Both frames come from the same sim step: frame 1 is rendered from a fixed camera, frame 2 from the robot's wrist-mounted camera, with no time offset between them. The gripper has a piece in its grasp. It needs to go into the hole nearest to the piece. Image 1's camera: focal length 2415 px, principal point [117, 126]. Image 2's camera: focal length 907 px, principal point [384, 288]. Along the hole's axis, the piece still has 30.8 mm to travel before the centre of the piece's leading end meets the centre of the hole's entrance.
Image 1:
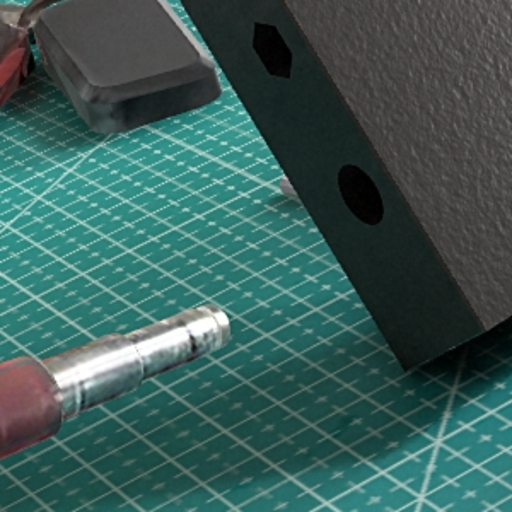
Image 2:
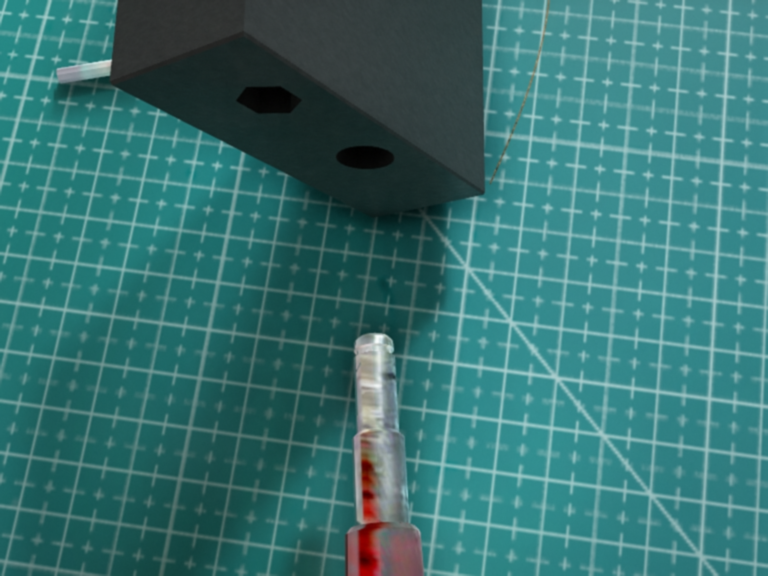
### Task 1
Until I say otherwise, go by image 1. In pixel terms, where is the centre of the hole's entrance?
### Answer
[360, 194]
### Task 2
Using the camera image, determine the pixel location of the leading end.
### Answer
[218, 324]
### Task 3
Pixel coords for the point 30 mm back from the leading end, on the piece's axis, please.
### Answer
[53, 390]
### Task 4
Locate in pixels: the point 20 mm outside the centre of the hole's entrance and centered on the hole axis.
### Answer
[258, 253]
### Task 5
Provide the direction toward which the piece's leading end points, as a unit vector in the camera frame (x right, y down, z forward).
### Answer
[0.79, -0.26, 0.56]
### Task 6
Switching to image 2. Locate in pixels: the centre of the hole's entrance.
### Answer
[365, 157]
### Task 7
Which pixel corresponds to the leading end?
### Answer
[373, 338]
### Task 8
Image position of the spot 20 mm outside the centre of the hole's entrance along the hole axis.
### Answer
[362, 268]
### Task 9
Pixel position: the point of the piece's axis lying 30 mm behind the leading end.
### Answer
[381, 515]
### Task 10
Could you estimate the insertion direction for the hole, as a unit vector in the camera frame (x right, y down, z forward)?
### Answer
[0.01, -0.97, 0.26]
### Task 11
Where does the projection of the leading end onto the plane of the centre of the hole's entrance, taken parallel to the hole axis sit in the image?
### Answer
[376, 170]
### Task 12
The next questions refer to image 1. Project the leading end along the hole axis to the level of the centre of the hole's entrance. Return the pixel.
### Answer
[376, 231]
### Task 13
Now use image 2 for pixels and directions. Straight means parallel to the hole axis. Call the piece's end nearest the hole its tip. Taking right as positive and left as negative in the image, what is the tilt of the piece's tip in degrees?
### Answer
-3°
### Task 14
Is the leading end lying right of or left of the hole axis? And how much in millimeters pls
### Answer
right, 2.0 mm
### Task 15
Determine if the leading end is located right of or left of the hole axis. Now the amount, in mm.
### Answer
right, 2.0 mm
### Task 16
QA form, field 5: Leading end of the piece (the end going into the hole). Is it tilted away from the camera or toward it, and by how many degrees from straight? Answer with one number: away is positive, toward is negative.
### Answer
11°
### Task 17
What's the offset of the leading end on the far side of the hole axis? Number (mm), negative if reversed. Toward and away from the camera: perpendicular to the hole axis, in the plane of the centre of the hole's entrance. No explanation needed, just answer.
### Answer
5.8
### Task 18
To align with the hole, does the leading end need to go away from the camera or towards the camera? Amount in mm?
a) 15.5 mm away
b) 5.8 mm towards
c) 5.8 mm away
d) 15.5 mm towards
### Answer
b
